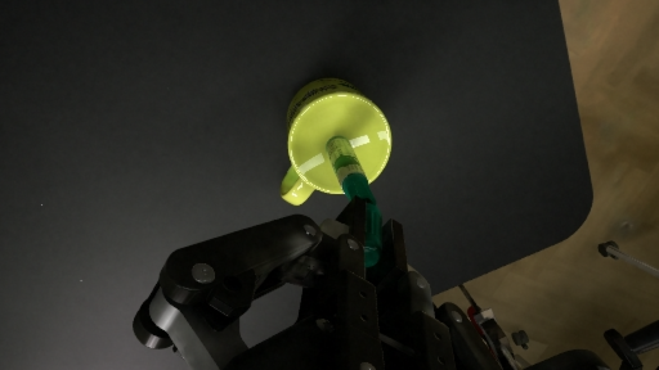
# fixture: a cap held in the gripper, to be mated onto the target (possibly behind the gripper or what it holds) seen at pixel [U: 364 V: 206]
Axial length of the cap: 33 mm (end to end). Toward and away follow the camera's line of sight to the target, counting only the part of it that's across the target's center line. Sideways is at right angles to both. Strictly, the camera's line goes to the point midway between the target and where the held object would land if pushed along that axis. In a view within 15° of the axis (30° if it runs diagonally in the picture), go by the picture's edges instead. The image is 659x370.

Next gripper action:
Tilt the cap's rear end 12° right, pivoting on its leading end. Move the cap 0.2 cm right and 0.3 cm towards the camera. Then push it straight on.
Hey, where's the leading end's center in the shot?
(365, 216)
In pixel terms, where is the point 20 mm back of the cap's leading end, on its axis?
(365, 239)
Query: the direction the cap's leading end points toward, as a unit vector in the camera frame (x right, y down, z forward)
[0.08, -0.46, 0.89]
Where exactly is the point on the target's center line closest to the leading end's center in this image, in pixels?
(366, 210)
